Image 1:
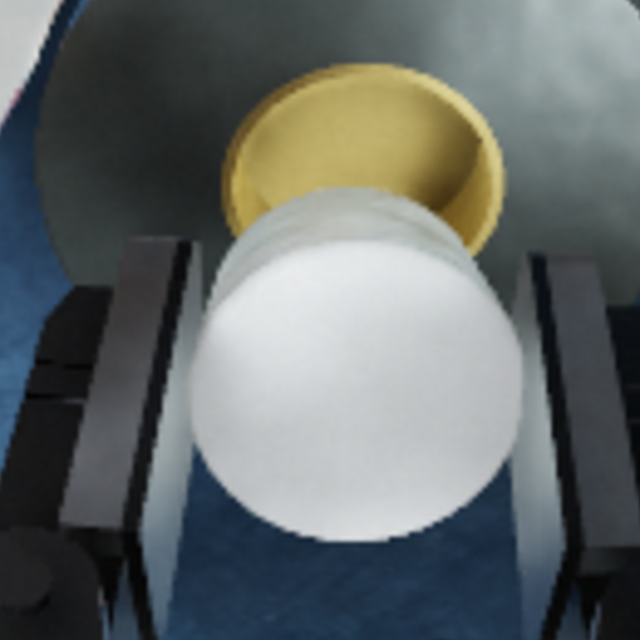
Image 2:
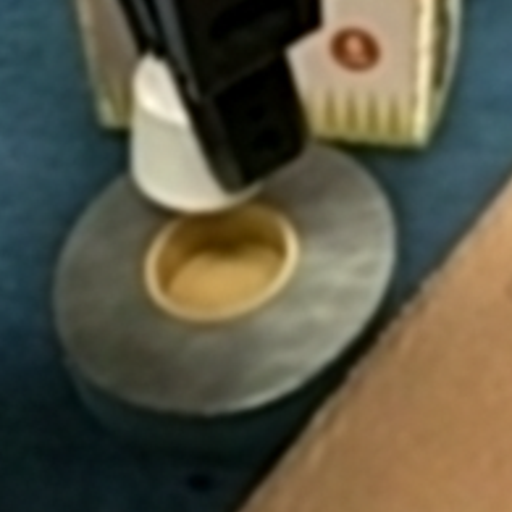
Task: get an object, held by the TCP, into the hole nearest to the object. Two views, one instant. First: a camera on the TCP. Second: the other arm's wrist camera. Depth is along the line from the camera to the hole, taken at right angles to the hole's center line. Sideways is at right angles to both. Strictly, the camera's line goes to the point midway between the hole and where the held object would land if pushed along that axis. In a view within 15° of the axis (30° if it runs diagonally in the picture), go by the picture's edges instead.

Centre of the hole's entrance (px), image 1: (363, 190)
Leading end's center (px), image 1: (347, 313)
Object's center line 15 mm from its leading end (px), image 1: (354, 367)
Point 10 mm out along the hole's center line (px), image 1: (365, 232)
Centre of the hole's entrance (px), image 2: (220, 257)
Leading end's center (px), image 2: (199, 166)
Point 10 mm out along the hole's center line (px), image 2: (214, 227)
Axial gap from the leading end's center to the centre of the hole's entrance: 27.1 mm
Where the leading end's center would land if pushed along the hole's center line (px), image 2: (216, 250)
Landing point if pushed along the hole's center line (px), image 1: (344, 190)

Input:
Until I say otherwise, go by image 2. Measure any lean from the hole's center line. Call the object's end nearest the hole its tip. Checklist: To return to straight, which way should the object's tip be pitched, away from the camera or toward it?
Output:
The tip should be pitched 3° away from the camera.

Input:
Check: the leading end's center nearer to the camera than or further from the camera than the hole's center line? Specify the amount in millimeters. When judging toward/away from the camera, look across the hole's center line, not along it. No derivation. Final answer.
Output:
2.4 mm further

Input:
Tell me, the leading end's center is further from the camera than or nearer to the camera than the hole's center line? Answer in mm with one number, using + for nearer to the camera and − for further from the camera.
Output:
-2.4
